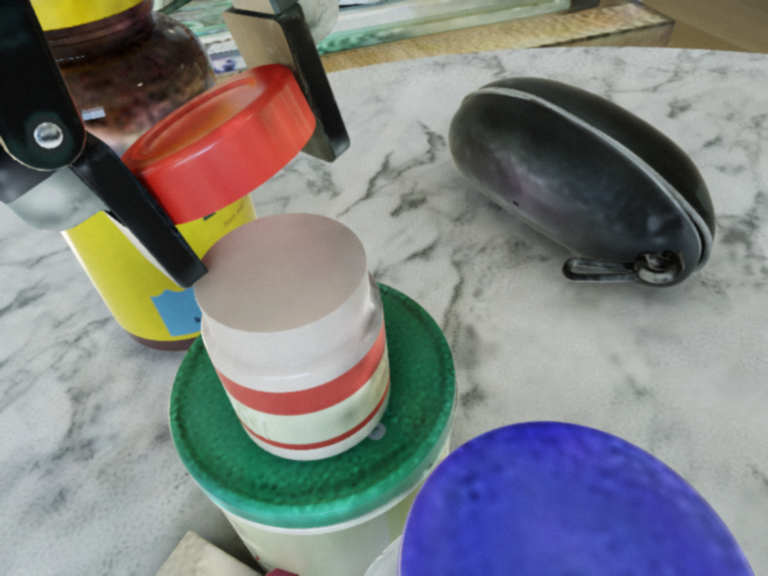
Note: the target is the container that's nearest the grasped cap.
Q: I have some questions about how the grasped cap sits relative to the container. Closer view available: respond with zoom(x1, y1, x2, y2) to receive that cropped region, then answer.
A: zoom(100, 30, 470, 400)
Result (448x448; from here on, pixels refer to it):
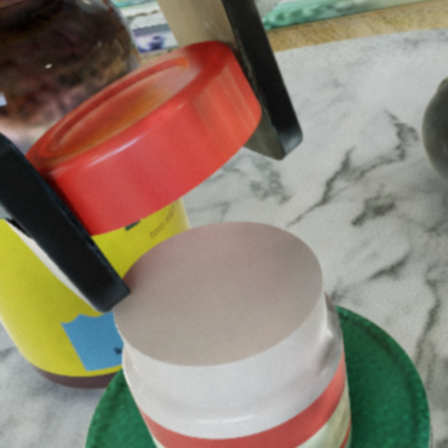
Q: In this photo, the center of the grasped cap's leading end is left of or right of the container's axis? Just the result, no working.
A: left
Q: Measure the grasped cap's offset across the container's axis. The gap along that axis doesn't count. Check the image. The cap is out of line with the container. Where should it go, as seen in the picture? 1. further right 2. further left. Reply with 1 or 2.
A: 1
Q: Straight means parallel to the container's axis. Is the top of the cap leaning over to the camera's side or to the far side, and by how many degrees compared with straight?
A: To the far side, 13 degrees.
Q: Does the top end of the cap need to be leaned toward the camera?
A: Yes
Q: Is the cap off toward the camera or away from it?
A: away
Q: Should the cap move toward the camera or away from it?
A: toward
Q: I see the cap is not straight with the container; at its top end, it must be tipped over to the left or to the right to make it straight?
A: It must be tipped to the right.
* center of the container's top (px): (218, 285)
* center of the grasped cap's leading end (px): (162, 163)
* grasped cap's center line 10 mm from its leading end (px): (130, 118)
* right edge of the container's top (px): (318, 258)
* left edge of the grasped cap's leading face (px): (64, 222)
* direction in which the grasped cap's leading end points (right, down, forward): [0.42, 0.70, 0.57]
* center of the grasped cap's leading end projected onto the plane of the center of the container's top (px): (181, 228)
